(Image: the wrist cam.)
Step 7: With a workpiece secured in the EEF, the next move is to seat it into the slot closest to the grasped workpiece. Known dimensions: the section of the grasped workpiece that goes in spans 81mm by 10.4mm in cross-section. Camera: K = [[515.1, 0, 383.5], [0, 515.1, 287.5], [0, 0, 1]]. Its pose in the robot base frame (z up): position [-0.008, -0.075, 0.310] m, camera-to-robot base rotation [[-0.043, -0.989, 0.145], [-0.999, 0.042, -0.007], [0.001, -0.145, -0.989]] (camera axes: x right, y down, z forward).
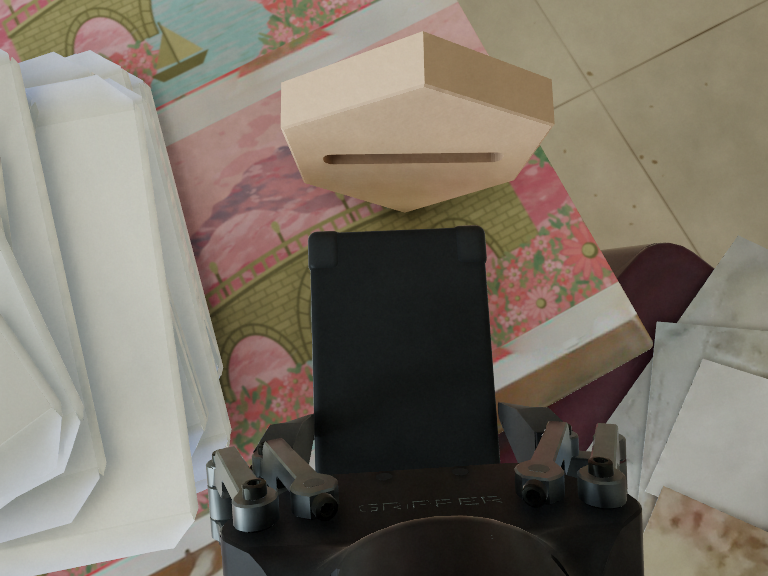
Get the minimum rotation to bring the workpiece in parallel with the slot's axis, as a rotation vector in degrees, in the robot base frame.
[0, 0, -2]

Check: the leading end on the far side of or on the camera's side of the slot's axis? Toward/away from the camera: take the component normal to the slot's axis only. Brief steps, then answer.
Leading end at x=395, y=228, slot at x=413, y=158
Gap along the axis ≈ 31.0 mm
Pushed straight in, it lands at x=394, y=164
Its miss has a component of 5.2 px away from the camera
Scale that way ≈ 0.84 px/mm
Offset = 5.2 / 0.84 = 6.2 mm
Final answer: Far side

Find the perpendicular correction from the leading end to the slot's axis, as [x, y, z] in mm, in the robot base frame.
[-0.2, -8.3, 6.6]

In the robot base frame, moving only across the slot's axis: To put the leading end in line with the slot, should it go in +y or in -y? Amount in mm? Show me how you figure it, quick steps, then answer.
Move right ≈ 8.6 mm, along [-0.03, -1.00, 0.05]
Move away from the camera ≈ -6.2 mm, along [0.00, -0.05, -1.00]
y: 8.6 × -1.0 + -6.2 × -0.05 = -8.3 mm
Final answer: -y, 8.3 mm

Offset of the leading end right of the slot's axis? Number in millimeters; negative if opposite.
-8.6
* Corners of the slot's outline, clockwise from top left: x=321, y=154, x=506, y=152, x=500, y=162, x=324, y=164
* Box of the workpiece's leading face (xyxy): [309, 222, 482, 234]
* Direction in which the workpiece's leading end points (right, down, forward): [-0.05, -0.99, 0.15]
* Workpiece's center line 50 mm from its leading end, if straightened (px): x=398, y=337
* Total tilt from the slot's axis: 2°
